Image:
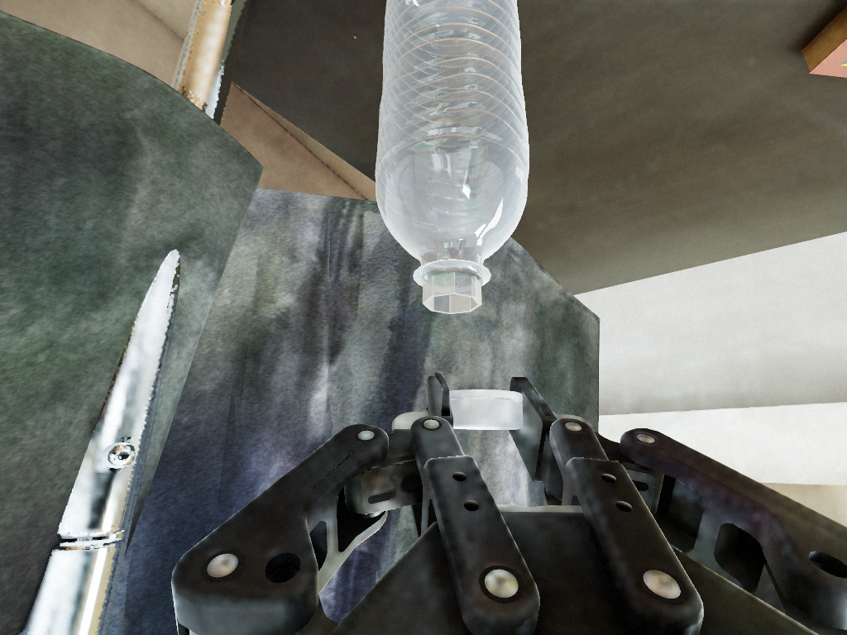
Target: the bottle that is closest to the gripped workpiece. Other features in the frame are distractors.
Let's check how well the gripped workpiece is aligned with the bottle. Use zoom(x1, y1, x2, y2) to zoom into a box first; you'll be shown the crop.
zoom(380, 230, 580, 430)
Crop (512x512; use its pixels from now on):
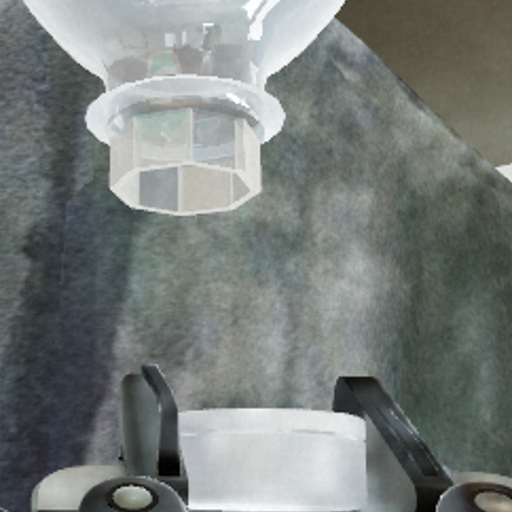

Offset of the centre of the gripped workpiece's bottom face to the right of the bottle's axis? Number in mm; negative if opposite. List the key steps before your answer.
Leading end at (261, 420), bottle at (185, 190)
Gap along the axis ≈ 35.5 mm
Pushed straight on, it lands at (255, 188)
Its miss has a component of 70.0 px right
Scale that way ≈ 6.52 px/mm
Offset = 70.0 / 6.52 = 10.7 mm
Answer: +10.7

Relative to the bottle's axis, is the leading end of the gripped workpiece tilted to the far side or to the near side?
near side

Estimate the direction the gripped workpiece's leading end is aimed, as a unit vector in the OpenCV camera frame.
[0.02, -0.96, 0.28]

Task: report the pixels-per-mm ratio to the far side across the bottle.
2.4

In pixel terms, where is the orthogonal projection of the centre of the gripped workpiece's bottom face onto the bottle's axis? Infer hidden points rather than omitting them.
(186, 420)
